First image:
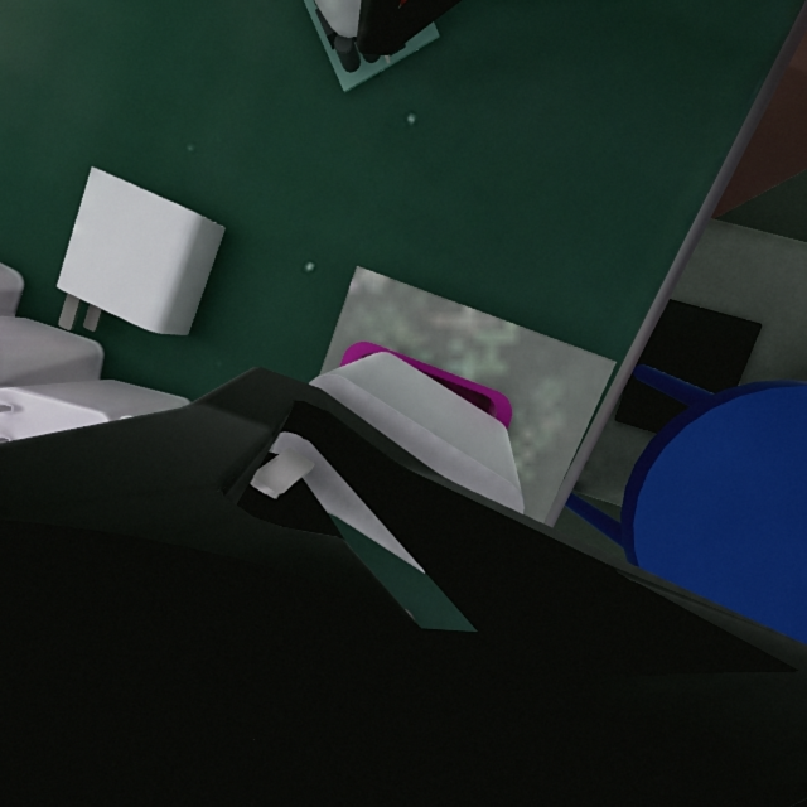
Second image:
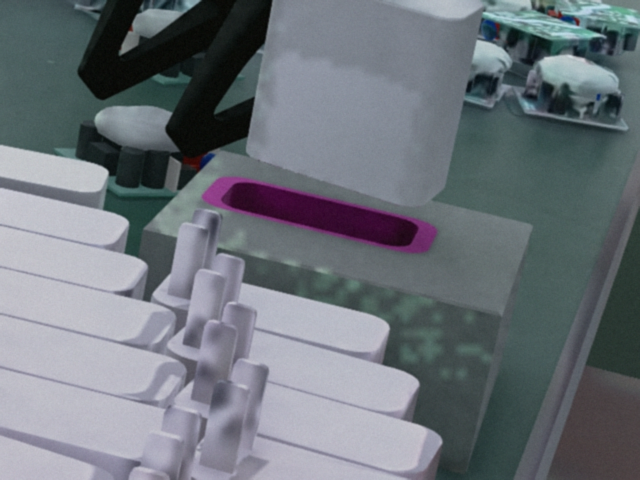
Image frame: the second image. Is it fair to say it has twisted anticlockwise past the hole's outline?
No
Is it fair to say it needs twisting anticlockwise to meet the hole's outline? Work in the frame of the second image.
Yes
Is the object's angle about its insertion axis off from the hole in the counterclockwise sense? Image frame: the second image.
No.
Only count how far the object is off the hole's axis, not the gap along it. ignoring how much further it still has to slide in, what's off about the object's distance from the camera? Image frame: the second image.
it's too close
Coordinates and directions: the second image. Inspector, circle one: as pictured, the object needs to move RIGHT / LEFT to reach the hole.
Left
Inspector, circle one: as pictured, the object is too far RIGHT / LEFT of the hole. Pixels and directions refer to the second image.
Right
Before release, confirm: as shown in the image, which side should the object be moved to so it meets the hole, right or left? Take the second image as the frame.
Left
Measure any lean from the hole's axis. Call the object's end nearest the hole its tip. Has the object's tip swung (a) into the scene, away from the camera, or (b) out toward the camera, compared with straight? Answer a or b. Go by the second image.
a
